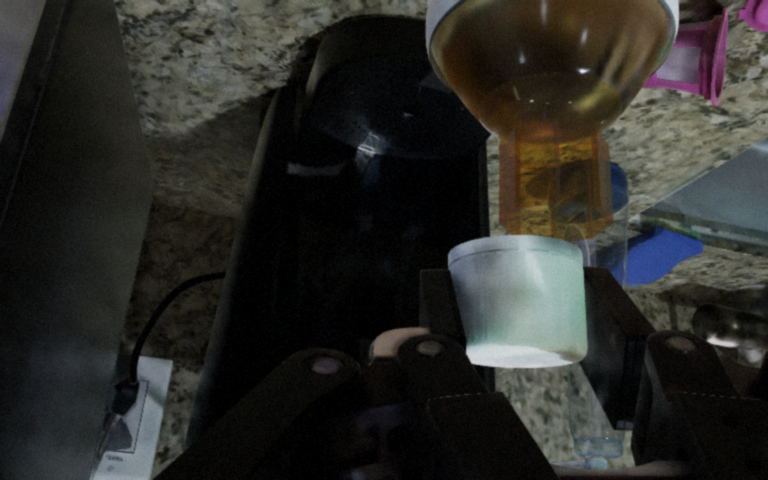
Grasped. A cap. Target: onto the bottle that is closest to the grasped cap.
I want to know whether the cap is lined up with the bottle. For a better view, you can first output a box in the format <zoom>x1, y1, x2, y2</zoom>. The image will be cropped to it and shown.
<zoom>350, 80, 670, 400</zoom>
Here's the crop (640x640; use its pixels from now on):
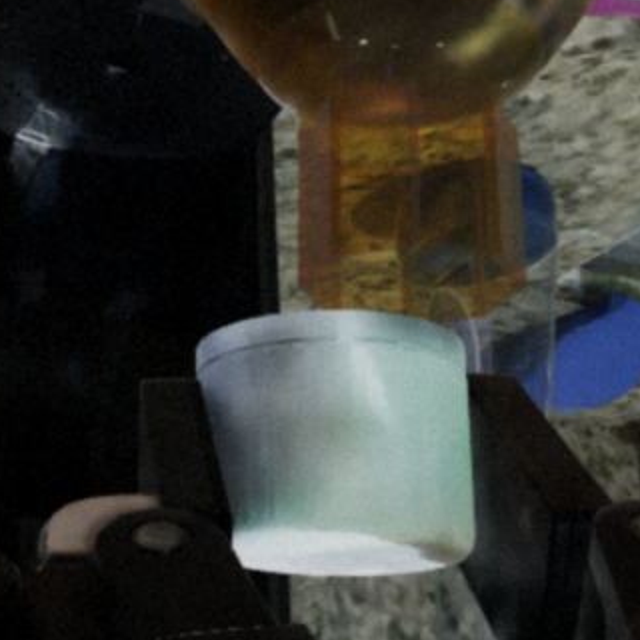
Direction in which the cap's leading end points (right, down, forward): [0.05, -0.94, 0.33]
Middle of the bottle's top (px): (410, 287)
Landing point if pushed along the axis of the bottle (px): (327, 288)
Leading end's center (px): (327, 351)
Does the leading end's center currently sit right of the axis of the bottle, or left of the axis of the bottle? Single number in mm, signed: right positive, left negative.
-10
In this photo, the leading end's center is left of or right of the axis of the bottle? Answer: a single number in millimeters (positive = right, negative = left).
-10
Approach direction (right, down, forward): [0.07, -0.93, 0.37]
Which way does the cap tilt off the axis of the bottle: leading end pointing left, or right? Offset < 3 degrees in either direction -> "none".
none
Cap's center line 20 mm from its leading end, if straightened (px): (327, 514)
